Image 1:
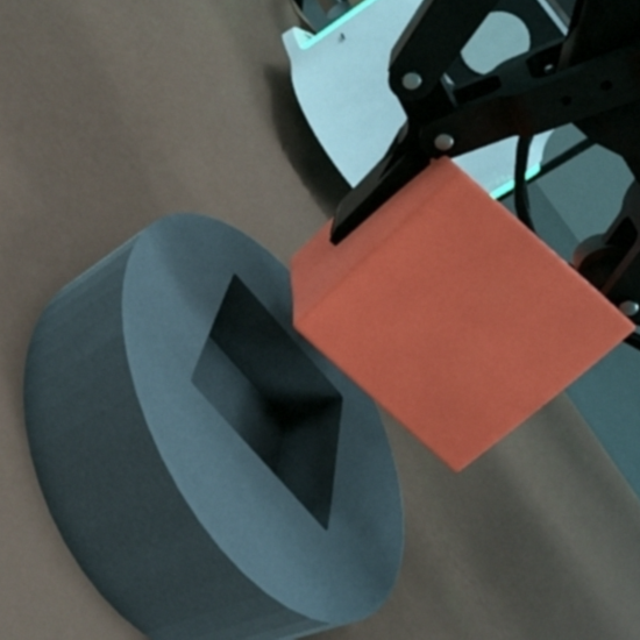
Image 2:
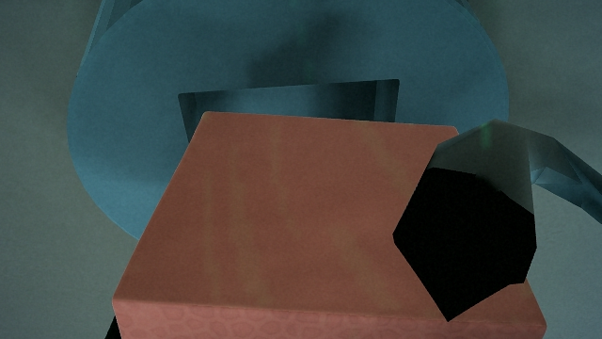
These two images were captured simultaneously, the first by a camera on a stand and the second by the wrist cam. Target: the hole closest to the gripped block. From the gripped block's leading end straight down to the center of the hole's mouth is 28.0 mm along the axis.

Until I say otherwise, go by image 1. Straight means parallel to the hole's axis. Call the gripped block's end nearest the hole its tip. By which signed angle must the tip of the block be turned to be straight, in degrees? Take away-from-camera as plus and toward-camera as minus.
+9°

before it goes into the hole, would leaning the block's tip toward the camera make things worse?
yes

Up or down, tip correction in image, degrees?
Up 14°

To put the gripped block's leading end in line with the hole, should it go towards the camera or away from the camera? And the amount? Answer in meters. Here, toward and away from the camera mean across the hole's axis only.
towards, 0.0096 m

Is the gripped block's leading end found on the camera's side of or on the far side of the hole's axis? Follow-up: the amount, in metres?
far side, 0.0096 m

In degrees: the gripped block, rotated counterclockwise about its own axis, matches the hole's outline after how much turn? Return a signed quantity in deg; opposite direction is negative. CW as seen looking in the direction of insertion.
3
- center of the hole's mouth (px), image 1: (276, 390)
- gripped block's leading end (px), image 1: (362, 353)
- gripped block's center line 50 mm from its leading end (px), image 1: (488, 242)
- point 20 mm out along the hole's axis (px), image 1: (327, 364)
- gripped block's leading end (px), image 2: (324, 217)
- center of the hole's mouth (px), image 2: (294, 163)
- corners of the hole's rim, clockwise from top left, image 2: (176, 93), (403, 77), (382, 215), (210, 229)
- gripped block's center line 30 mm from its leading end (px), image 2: (322, 302)
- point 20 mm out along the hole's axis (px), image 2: (300, 213)
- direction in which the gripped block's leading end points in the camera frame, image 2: [0.06, -0.54, 0.84]
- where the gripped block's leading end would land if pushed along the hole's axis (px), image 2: (313, 144)
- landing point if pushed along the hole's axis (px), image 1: (291, 388)

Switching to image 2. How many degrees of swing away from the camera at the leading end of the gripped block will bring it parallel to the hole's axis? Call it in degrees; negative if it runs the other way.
-15

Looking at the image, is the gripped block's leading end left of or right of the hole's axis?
right

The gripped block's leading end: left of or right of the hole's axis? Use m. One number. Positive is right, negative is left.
0.0066

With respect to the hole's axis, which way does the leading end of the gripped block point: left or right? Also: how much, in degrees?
right, 7°

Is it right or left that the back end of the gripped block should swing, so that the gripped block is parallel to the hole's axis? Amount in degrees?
right, 7°
